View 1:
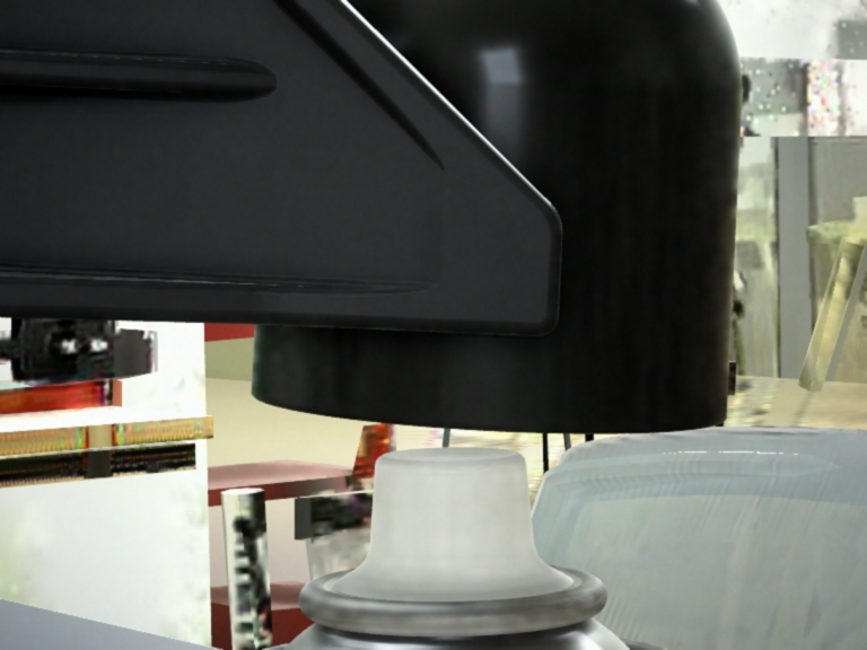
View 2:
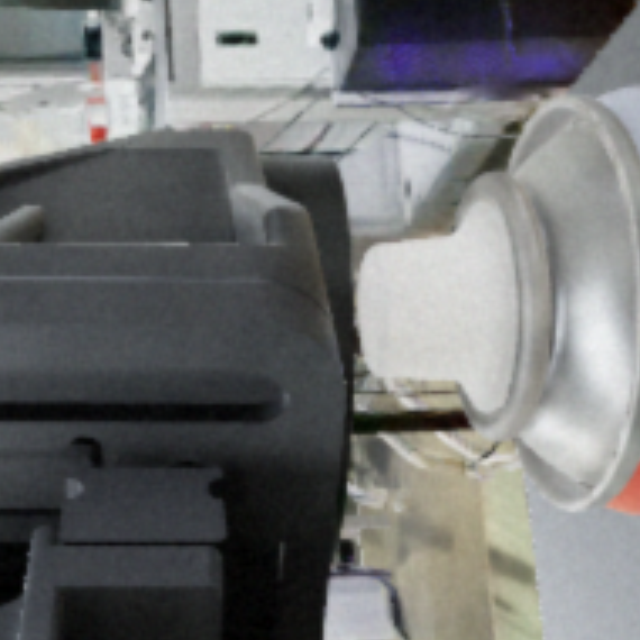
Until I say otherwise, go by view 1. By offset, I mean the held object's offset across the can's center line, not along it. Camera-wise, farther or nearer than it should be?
Farther
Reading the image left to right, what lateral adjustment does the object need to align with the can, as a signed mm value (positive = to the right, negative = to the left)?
-4 mm
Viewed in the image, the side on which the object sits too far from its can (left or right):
Right
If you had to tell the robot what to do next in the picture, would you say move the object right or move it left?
I'd say move it left.
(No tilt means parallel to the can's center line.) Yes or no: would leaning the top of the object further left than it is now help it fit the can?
yes
